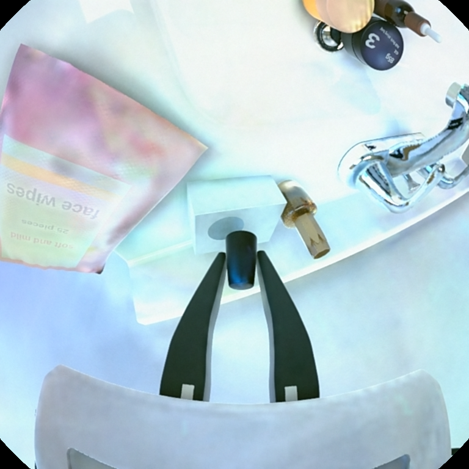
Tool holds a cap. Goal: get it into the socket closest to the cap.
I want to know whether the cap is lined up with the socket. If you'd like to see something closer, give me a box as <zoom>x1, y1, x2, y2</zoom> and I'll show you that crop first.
<zoom>210, 200, 310, 300</zoom>
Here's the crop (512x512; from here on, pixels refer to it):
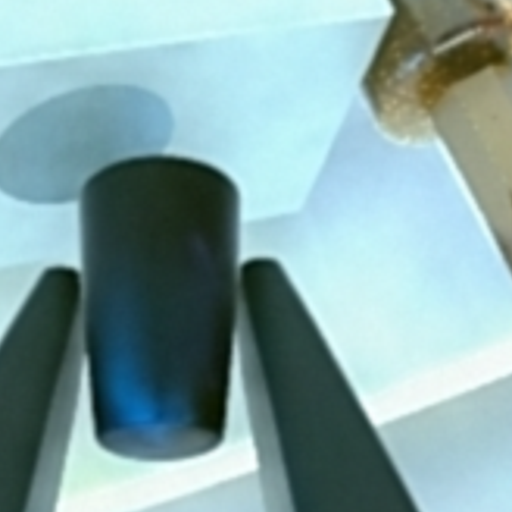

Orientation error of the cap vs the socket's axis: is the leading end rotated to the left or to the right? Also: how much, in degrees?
right, 17°

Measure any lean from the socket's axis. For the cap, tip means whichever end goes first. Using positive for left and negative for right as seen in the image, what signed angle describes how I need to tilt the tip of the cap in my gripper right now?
17°

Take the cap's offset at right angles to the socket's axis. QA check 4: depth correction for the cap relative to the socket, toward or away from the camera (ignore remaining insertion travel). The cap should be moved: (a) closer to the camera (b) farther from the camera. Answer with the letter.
a
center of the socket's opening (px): (82, 147)
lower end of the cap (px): (159, 198)
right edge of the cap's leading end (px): (241, 191)
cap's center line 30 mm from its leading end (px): (159, 401)
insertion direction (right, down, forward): [-0.29, -0.80, 0.52]
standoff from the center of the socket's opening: 10 mm
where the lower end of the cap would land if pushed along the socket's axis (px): (138, 142)
